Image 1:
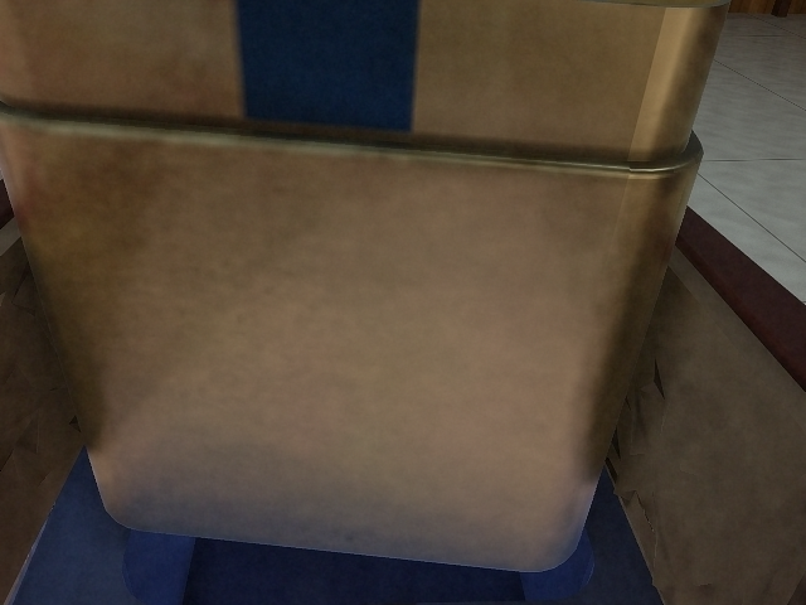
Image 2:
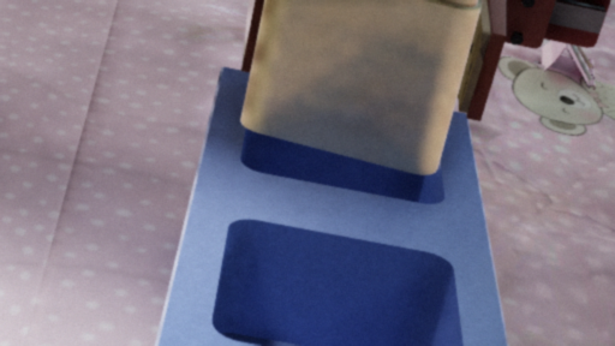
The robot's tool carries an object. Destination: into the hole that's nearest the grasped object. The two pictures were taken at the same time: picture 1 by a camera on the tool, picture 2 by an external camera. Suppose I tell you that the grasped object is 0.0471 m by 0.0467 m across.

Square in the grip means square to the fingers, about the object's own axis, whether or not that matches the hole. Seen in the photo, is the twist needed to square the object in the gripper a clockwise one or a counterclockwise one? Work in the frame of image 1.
It's a counterclockwise twist.

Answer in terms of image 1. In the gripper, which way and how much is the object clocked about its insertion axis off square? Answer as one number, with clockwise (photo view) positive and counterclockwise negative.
8°

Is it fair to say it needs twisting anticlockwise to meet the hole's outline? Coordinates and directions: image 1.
Yes

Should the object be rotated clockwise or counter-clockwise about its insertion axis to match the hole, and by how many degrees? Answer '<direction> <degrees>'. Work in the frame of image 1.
counter-clockwise 8
